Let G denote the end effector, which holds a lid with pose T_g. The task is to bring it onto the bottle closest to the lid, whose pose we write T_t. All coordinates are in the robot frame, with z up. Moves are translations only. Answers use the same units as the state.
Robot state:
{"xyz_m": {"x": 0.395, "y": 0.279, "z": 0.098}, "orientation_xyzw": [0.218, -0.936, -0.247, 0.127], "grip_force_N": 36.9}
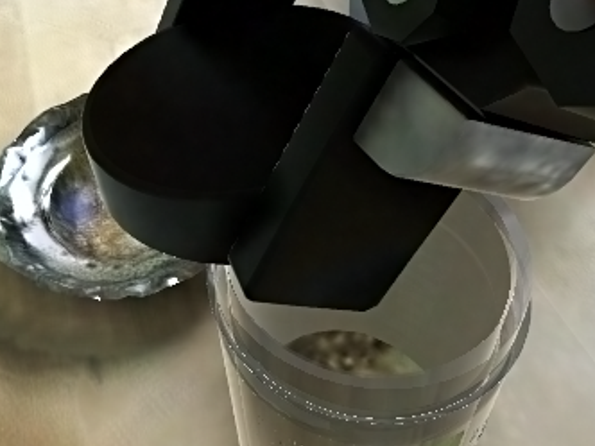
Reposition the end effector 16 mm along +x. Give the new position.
{"x": 0.411, "y": 0.279, "z": 0.098}
